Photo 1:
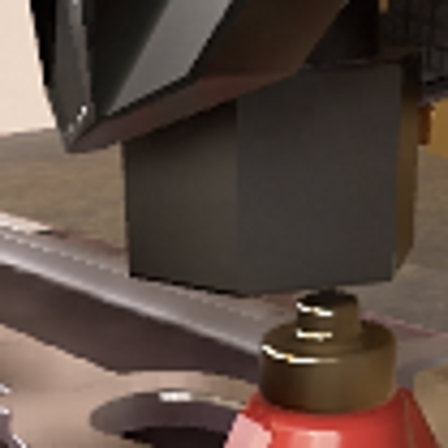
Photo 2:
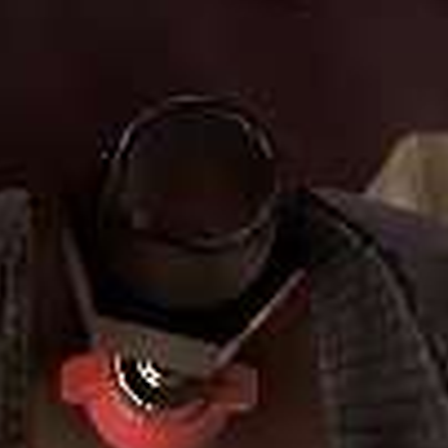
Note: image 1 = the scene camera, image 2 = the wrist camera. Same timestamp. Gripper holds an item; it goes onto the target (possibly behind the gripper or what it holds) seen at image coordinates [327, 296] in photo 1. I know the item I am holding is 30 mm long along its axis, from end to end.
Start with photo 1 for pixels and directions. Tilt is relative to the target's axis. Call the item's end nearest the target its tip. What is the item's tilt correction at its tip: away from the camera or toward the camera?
The tip needs 2° away from the camera.

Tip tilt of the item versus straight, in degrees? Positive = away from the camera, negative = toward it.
-2°

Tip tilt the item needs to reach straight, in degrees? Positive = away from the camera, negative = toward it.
+2°

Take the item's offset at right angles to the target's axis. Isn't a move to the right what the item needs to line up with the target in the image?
Yes

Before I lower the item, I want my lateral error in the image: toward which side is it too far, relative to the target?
The left.

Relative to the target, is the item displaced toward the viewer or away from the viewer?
Away from the viewer

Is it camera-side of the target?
No.

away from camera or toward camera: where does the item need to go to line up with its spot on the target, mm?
toward camera, 8.4 mm
